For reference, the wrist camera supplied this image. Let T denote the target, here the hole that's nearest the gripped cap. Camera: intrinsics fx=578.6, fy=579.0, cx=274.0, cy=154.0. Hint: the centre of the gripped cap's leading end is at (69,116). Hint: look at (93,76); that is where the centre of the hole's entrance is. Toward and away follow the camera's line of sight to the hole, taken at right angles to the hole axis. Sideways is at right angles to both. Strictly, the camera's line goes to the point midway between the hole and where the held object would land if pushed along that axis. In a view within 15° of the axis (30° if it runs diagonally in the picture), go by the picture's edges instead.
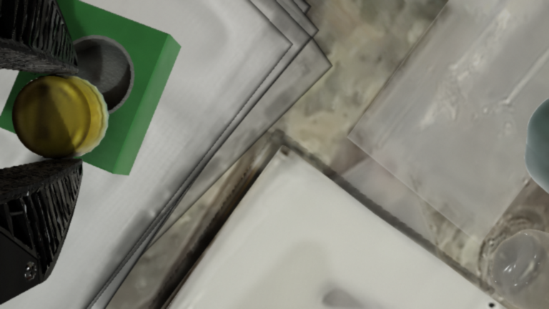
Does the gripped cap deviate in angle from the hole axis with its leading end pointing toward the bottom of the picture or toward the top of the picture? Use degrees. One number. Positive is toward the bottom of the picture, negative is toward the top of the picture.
-8
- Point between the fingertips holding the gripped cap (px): (67,116)
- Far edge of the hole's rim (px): (59,62)
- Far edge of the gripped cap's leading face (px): (32,101)
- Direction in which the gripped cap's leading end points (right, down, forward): [0.08, -0.07, 0.99]
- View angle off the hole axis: 25°
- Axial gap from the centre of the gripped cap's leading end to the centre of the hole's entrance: 1.46 cm
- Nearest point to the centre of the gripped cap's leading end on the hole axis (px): (76,67)
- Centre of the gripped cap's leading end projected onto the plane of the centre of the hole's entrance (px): (86,122)
